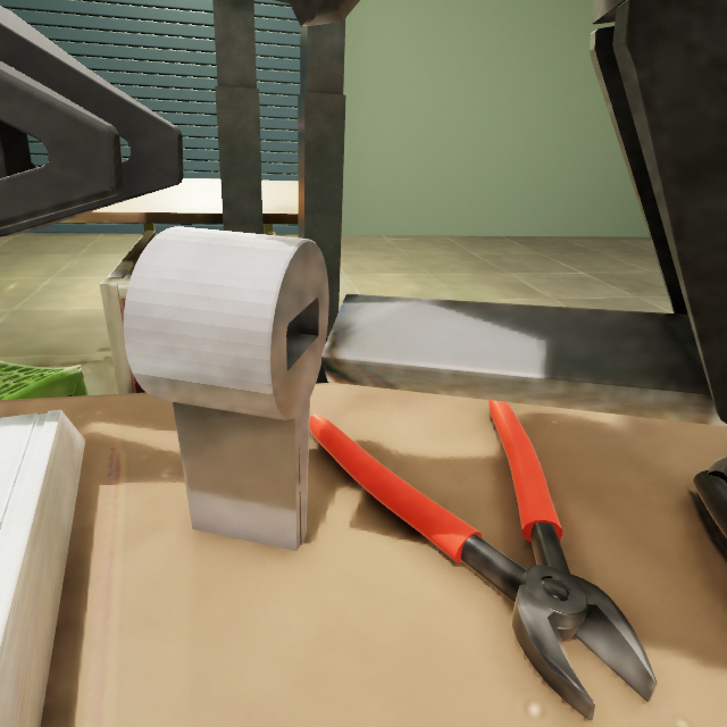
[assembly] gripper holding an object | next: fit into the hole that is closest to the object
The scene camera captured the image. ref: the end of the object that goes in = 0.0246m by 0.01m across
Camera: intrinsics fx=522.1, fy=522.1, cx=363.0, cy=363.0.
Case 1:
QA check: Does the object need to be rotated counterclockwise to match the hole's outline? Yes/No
No

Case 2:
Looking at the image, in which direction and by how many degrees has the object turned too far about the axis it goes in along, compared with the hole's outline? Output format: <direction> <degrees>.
counterclockwise 27

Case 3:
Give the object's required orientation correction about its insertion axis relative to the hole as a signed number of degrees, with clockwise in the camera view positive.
27°

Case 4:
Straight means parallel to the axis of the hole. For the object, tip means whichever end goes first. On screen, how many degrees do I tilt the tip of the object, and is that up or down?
2°, up

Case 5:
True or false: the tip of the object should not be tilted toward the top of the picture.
False

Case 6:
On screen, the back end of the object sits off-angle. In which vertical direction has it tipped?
Up

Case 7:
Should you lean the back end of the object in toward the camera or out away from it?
away

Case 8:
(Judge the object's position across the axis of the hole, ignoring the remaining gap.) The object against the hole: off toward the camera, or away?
toward the camera

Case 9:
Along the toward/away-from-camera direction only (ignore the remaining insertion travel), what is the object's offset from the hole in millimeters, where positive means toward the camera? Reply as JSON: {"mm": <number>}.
{"mm": 2}

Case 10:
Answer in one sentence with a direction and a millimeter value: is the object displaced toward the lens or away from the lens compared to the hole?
It is displaced 2 mm toward the lens.
